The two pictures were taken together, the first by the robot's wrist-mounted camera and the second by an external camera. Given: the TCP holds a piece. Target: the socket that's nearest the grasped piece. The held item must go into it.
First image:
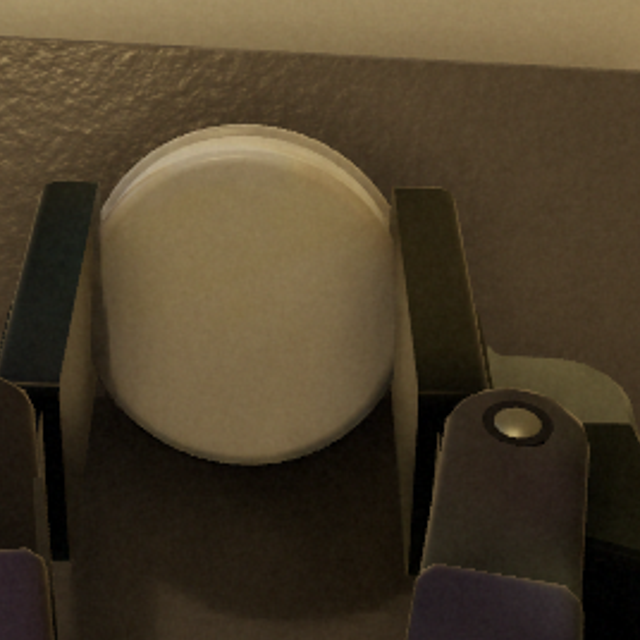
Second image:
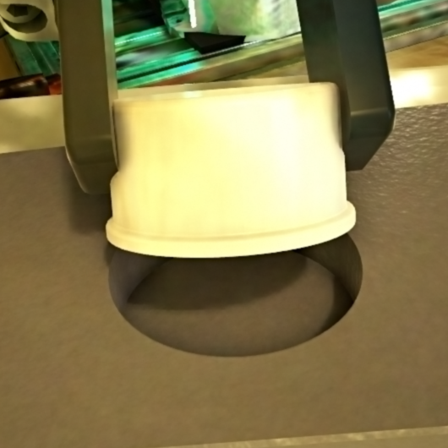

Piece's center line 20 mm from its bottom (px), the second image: (218, 95)

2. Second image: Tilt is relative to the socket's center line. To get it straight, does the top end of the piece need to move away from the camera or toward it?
Toward

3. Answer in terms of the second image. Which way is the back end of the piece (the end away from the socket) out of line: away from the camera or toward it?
Away from the camera
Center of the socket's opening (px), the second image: (231, 264)
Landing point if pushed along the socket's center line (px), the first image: (245, 297)
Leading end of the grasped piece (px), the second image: (228, 225)
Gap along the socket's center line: 8 mm
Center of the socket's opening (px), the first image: (245, 300)
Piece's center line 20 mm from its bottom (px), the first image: (244, 308)

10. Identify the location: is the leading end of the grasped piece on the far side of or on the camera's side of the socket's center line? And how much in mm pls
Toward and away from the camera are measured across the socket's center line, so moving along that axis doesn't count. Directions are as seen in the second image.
0 mm

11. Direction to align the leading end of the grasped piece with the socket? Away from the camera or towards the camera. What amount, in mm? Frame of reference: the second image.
0 mm

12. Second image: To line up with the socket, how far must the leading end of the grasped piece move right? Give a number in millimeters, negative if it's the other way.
0
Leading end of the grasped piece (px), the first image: (248, 278)
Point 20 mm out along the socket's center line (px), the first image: (250, 252)
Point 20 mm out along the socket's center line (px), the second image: (223, 160)
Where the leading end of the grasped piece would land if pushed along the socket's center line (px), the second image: (231, 266)
